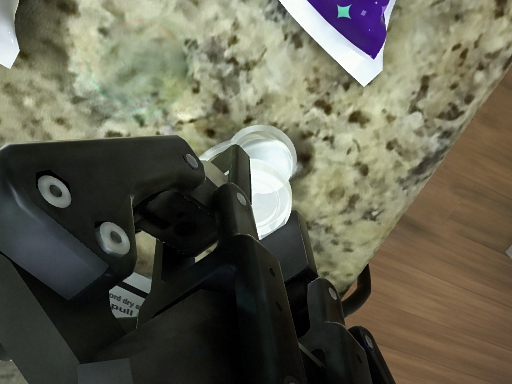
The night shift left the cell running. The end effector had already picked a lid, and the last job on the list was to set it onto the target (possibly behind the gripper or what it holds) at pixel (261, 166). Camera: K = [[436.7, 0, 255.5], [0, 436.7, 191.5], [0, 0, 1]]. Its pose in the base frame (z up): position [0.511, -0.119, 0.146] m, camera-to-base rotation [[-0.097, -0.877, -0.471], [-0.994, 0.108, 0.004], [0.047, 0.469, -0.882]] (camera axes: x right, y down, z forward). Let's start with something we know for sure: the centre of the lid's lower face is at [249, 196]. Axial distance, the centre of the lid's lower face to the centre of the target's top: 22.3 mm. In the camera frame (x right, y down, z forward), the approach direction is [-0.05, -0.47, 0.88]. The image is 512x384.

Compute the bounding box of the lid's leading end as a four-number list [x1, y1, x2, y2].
[208, 158, 291, 230]

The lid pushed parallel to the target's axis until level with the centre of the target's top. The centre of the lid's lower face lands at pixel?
[248, 171]

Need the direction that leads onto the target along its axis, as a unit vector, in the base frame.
[0.00, 0.00, -1.00]

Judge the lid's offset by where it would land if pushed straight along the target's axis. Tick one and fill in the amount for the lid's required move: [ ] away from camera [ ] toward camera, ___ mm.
Toward camera, 1 mm

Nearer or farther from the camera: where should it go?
nearer

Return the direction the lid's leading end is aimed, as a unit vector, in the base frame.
[0.04, -0.07, -1.00]

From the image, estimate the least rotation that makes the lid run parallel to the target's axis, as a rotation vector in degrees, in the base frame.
[4, 2, 0]
